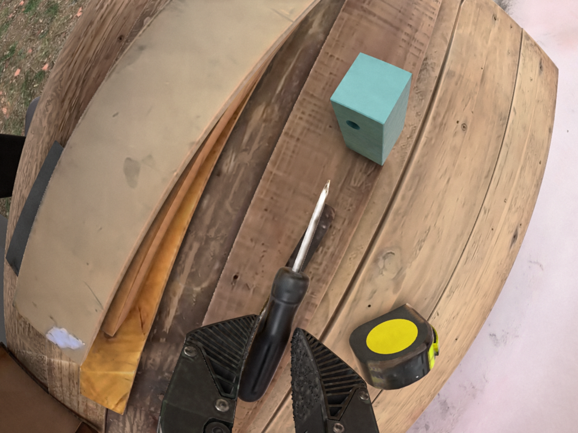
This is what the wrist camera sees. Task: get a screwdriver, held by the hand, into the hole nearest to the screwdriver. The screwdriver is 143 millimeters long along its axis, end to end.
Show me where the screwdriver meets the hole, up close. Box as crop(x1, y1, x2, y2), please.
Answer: crop(230, 90, 410, 270)
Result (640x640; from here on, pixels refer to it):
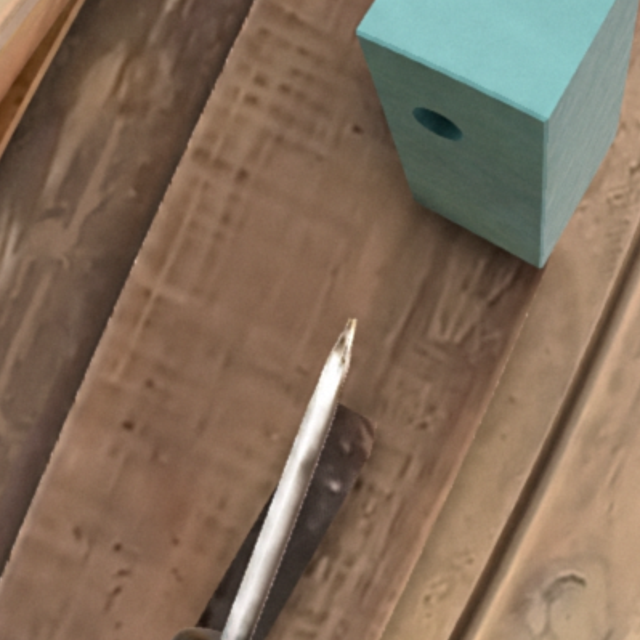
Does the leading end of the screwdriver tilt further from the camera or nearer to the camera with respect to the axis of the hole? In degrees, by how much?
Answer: Further, 3 degrees
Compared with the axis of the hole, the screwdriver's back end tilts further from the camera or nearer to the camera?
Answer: Nearer
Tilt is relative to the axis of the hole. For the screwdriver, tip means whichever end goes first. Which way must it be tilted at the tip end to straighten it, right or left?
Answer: right
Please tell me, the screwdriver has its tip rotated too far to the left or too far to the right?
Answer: Too far to the left.
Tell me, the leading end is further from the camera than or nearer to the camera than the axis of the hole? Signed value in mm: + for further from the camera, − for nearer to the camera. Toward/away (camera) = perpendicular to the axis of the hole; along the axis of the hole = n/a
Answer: -2.3
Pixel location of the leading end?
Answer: (353, 318)
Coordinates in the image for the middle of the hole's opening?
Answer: (437, 124)
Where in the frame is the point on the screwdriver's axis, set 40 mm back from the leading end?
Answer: (260, 568)
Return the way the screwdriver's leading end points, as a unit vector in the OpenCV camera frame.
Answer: [0.35, -0.94, -0.01]
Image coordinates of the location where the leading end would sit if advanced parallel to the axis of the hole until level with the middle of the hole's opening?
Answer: (464, 134)
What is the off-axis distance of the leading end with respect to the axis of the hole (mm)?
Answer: 5.0 mm
